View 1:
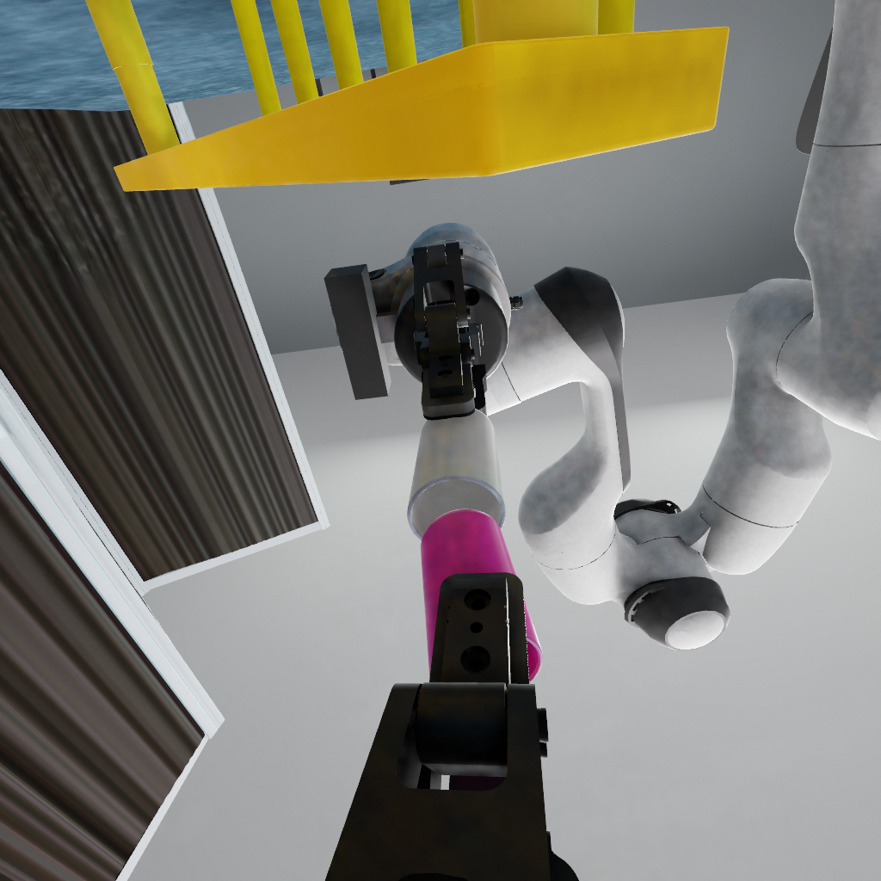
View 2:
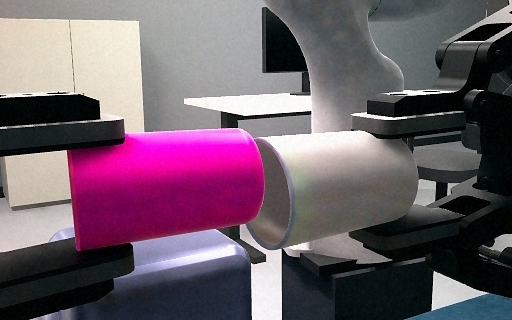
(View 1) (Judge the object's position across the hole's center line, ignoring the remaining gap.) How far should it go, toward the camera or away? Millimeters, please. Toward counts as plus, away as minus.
+6.6 mm
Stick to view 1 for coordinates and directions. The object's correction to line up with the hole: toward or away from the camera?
Toward
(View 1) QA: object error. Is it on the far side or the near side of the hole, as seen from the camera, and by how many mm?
Far side, 6.6 mm
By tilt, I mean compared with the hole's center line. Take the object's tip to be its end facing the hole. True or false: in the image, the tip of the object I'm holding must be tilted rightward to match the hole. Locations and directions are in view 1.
True
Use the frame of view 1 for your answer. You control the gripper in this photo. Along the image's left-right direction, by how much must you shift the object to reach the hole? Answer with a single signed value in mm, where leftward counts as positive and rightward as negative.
+1.0 mm
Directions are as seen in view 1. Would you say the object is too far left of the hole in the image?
No
